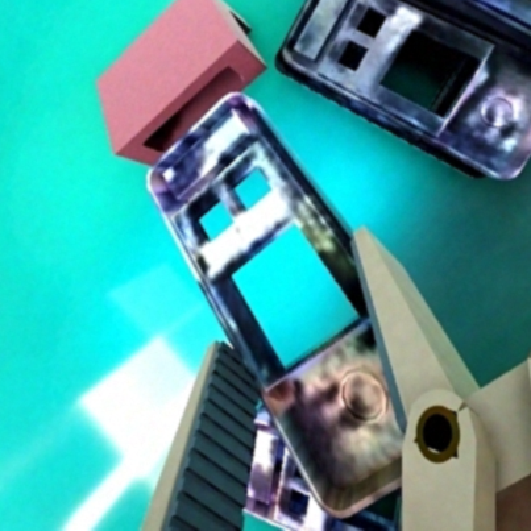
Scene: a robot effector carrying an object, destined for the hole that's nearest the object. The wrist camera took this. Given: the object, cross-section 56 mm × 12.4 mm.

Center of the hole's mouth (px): [193, 111]
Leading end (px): [196, 134]
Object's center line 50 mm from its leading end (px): [261, 235]
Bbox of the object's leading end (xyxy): [145, 89, 246, 173]
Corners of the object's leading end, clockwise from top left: [145, 171], [231, 89], [246, 98], [166, 173]
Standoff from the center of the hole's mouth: 0.0232 m
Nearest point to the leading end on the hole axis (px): [208, 147]
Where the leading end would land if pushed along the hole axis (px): [180, 98]
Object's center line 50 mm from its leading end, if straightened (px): [241, 239]
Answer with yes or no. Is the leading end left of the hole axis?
Yes
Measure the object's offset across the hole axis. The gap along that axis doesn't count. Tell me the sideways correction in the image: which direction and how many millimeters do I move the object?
Right, 2.5 mm
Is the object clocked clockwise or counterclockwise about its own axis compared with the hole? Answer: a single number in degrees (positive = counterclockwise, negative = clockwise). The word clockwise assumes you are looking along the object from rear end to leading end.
0
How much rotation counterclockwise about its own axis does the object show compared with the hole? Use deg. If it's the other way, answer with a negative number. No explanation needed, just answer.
0
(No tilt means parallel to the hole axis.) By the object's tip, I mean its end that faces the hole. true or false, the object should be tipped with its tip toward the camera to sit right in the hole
false
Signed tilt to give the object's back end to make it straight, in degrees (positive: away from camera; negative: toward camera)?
-10°
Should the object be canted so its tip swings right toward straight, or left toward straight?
Right
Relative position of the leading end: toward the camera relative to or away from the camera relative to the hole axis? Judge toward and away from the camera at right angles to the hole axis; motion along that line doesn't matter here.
Toward
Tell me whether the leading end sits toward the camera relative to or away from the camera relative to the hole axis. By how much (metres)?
Toward, 0.0106 m
